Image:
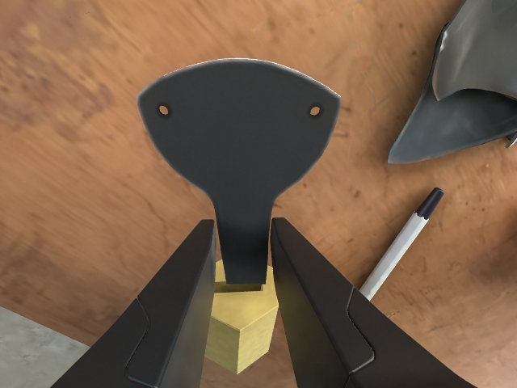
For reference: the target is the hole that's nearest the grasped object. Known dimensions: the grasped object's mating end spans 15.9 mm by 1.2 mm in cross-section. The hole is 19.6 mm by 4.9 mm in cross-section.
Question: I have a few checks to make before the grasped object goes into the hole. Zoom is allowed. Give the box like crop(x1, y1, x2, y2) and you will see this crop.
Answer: crop(130, 148, 370, 388)
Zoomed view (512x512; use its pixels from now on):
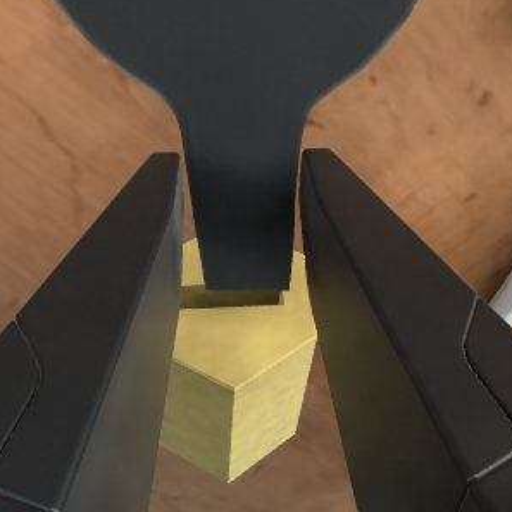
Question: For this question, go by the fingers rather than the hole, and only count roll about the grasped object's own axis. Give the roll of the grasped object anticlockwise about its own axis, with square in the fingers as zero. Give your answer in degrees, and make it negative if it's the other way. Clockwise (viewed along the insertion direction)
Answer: -6
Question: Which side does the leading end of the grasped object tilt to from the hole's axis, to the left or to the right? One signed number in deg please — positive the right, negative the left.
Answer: 5
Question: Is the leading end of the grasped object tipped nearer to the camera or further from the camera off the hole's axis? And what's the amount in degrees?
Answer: 7° nearer
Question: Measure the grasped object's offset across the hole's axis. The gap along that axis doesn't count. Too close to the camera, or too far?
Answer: Too close.
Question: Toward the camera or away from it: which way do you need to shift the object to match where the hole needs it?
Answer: Away
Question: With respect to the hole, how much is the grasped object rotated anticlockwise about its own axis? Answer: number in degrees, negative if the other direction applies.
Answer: -6
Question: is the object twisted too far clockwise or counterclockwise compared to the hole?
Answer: clockwise
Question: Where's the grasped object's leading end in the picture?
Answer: (247, 287)
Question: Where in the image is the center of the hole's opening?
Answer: (230, 295)
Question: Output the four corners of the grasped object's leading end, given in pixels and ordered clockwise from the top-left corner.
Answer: (206, 284), (289, 285), (289, 291), (205, 290)
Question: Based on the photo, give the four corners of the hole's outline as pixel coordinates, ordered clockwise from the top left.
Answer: (177, 285), (281, 281), (284, 304), (176, 309)
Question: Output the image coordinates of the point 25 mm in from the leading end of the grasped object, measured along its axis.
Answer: (242, 172)
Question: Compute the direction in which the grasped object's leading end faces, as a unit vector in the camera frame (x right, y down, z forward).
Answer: [0.01, 0.85, 0.53]
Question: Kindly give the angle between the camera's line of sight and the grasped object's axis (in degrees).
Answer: 40
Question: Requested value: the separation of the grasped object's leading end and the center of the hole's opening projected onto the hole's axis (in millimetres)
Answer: 9
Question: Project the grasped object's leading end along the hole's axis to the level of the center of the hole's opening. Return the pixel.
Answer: (245, 317)
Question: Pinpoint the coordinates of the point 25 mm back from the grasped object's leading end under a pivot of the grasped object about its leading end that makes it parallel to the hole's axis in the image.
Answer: (255, 188)
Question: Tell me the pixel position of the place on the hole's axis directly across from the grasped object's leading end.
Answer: (231, 265)
